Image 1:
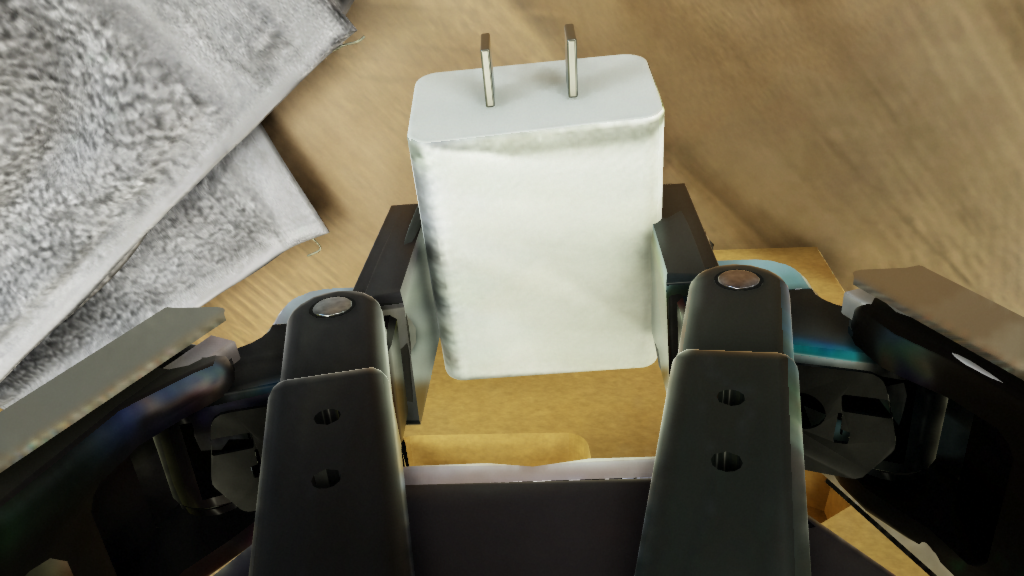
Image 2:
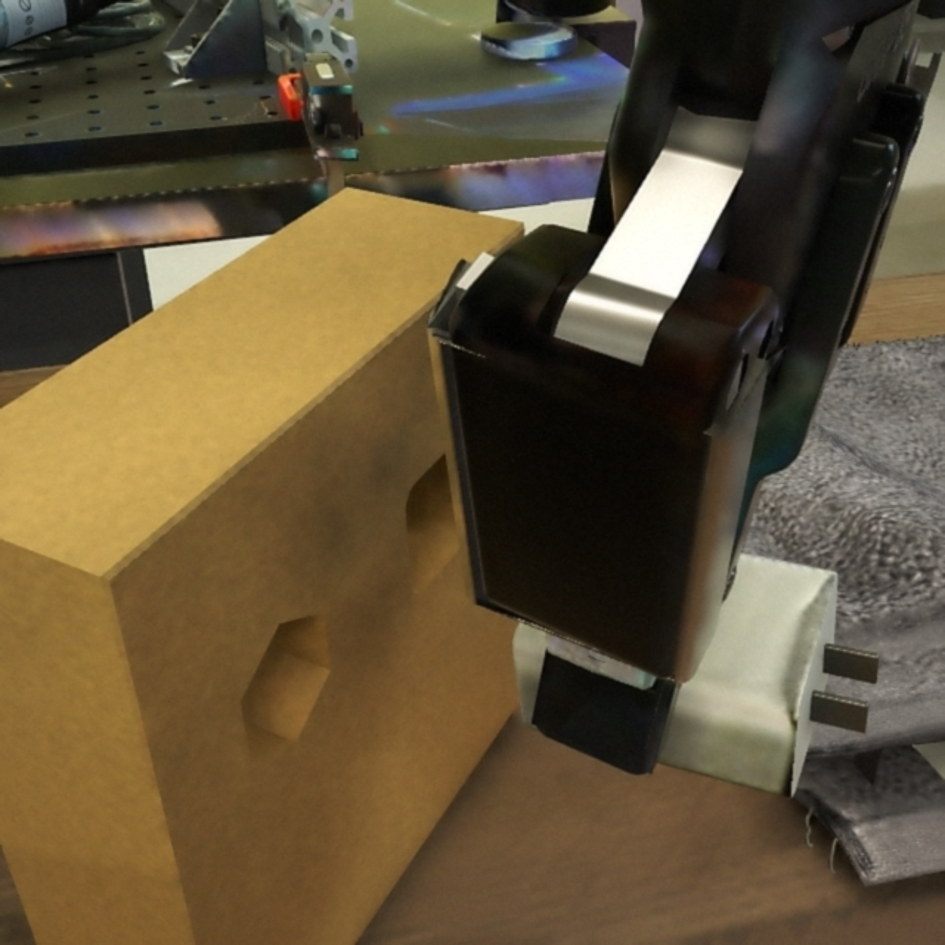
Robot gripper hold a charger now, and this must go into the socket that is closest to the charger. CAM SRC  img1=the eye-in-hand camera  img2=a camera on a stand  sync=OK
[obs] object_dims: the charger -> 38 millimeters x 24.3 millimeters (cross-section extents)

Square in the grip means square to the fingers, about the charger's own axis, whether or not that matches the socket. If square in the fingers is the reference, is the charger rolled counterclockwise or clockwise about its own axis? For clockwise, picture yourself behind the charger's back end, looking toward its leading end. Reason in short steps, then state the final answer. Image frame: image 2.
Across its leading end, its midline runs from (546, 569) to (552, 672)
Square in the fingers, that would run from (546, 568) to (552, 673)
So it's rolled about 2° counterclockwise
=> counterclockwise
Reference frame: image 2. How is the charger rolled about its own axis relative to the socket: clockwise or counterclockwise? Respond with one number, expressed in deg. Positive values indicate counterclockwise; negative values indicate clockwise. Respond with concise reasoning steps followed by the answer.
Across its leading end, its midline runs from (546, 569) to (552, 672)
Matched to the socket, that would run from (545, 569) to (553, 671)
So it's rolled about 1° clockwise
=> -1
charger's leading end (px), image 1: (548, 333)
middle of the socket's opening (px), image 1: (491, 481)
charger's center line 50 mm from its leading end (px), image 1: (528, 83)
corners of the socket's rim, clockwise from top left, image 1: (394, 436), (589, 429), (603, 532), (378, 540)
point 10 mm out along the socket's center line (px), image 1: (489, 443)
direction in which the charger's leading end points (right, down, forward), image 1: [0.09, 0.78, 0.62]
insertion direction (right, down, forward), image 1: [0.03, 0.83, 0.56]
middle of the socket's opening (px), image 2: (460, 494)
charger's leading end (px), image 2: (549, 622)
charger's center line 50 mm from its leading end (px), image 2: (827, 683)
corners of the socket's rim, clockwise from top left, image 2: (506, 388), (506, 495), (411, 606), (404, 494)
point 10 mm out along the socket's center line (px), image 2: (506, 508)
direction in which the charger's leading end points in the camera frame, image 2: [-0.91, -0.16, 0.39]
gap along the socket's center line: 24.7 mm
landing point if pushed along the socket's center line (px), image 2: (432, 583)
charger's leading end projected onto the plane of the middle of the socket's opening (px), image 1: (549, 430)
